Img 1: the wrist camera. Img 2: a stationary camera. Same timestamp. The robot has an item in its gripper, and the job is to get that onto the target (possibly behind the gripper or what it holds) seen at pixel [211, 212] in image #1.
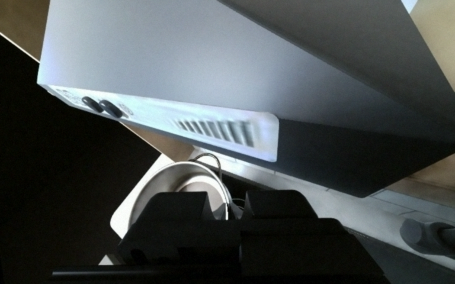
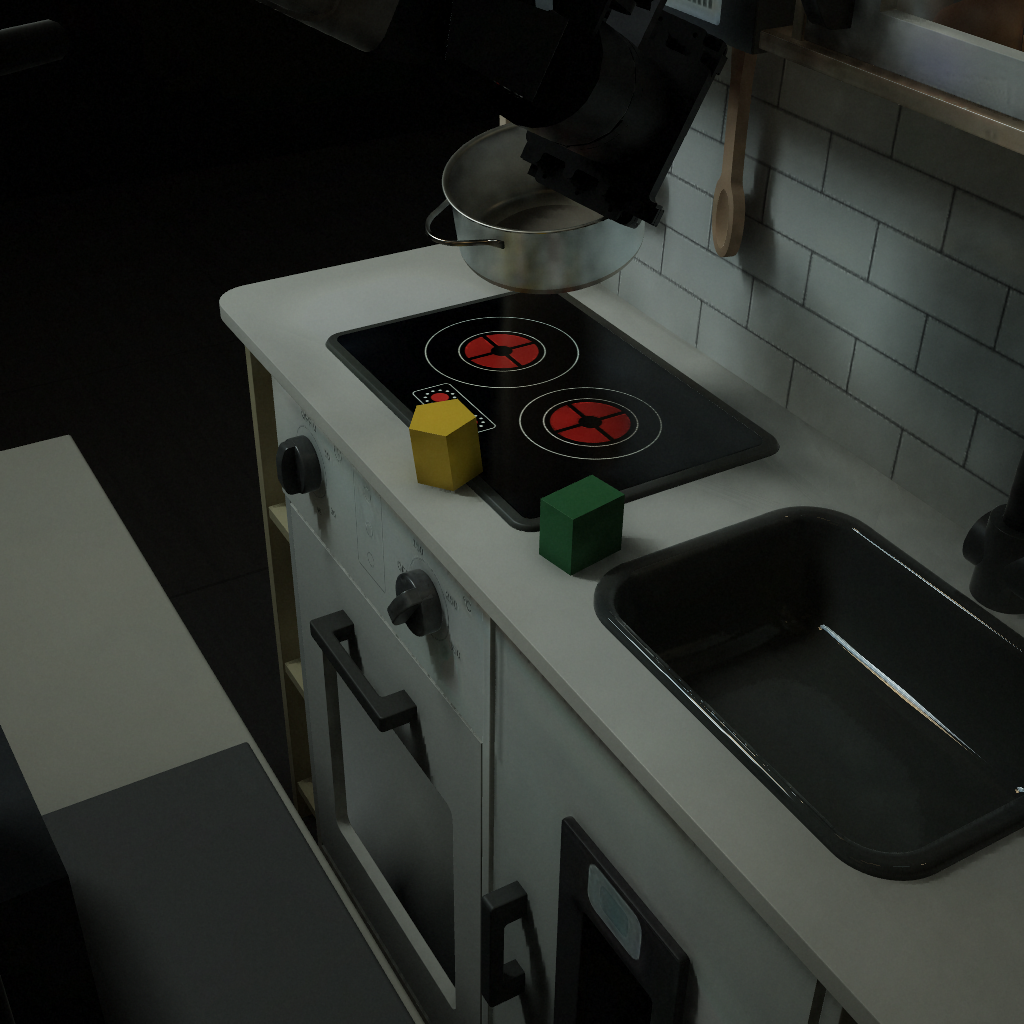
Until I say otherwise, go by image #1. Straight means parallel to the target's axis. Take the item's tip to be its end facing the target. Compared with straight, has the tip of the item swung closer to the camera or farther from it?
farther

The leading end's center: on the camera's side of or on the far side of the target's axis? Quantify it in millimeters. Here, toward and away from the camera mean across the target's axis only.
23.5 mm to the camera's side

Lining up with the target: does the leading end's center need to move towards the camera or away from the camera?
Away
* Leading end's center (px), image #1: (196, 212)
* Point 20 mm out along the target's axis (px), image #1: (208, 210)
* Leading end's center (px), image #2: (551, 245)
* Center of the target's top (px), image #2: (538, 386)
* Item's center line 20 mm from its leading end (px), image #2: (549, 217)
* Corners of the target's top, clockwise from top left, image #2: (333, 336), (546, 285), (769, 441), (526, 520)
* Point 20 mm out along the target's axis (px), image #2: (538, 359)
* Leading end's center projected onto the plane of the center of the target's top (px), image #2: (546, 404)
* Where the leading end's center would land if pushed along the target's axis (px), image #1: (219, 221)

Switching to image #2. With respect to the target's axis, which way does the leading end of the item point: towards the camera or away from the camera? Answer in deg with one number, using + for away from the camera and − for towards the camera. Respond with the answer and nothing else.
12

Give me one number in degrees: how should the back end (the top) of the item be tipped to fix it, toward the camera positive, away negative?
-12°

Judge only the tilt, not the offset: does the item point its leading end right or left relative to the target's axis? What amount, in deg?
5° right

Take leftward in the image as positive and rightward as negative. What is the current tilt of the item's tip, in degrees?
-5°
